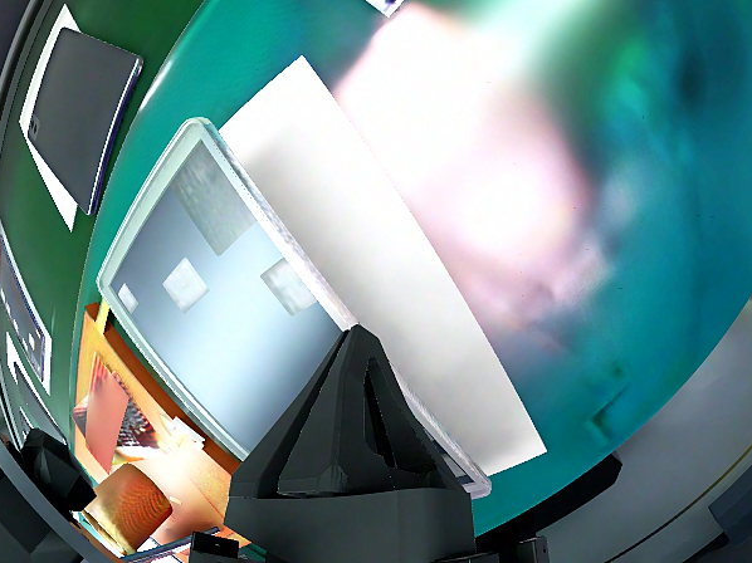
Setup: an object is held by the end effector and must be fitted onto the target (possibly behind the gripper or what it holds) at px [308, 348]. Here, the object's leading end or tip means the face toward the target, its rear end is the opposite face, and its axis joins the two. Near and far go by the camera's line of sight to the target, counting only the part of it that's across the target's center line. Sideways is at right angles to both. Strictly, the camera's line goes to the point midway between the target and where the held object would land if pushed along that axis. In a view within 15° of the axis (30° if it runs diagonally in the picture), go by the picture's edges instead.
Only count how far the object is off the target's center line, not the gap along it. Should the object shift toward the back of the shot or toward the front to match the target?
Toward the front
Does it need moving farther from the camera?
No.
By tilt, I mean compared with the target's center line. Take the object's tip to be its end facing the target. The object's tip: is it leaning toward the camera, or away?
toward
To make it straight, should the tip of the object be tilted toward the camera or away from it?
The tip should be tilted 10° away from the camera.
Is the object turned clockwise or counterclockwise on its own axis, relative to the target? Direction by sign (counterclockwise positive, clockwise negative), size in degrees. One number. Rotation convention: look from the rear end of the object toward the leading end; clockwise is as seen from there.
1
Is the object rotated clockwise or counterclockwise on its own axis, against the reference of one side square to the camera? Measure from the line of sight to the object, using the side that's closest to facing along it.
clockwise
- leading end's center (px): [265, 389]
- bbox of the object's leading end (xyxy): [103, 110, 495, 506]
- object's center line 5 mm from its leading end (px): [261, 394]
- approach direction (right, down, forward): [0.22, -0.20, 0.96]
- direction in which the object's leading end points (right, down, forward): [0.26, -0.38, 0.89]
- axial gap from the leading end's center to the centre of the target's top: 32.4 mm
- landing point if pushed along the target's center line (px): [289, 364]
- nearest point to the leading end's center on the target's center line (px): [285, 372]
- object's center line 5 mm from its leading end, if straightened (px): [261, 393]
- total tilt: 11°
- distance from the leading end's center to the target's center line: 21.1 mm
